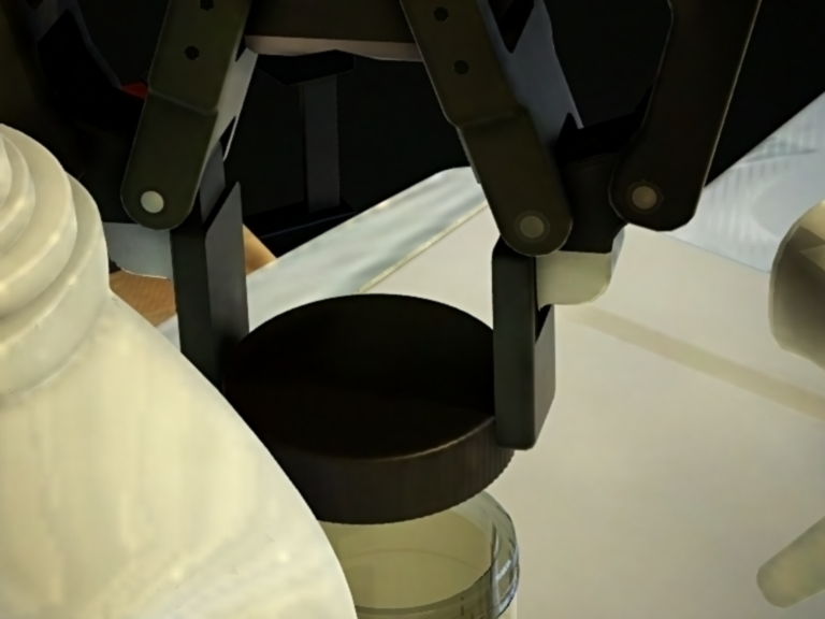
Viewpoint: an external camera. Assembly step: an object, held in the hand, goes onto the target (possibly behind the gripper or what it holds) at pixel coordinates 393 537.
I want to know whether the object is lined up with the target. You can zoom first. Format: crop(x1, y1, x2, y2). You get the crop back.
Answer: crop(140, 129, 630, 619)
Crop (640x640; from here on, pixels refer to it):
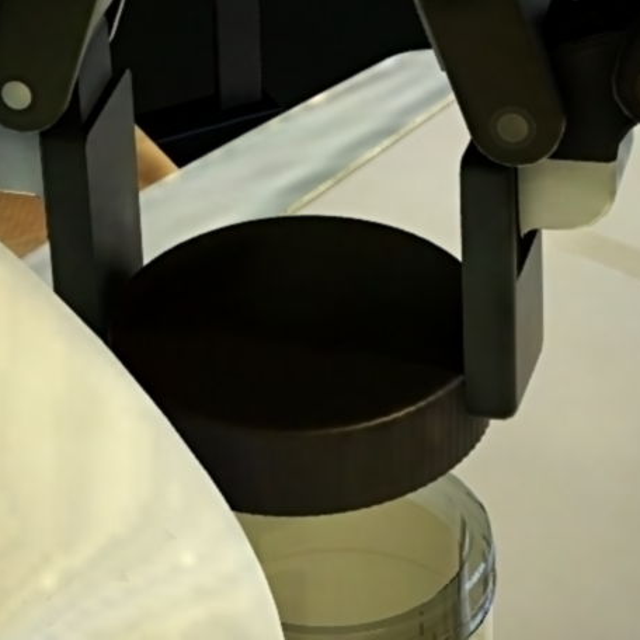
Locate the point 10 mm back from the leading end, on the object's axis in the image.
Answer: [299, 337]
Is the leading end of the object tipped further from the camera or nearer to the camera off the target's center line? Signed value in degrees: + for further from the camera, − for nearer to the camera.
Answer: 0
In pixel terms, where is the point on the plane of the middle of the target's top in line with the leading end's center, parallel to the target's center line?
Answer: [308, 581]
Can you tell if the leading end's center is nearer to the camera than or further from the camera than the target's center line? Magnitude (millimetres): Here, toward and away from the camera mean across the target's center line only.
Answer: 10.5 mm nearer
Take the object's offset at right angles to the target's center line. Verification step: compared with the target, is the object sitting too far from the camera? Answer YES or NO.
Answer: NO
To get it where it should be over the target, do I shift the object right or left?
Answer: right
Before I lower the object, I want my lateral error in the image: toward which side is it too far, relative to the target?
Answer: The left.
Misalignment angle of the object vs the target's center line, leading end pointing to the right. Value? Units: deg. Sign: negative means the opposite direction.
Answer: 1
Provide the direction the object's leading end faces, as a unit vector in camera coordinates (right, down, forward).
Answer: [0.03, 0.83, 0.55]
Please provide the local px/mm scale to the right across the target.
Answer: 7.2
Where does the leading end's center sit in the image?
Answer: [302, 398]
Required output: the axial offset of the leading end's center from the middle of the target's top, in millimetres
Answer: 30.9
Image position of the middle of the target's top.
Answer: [331, 533]
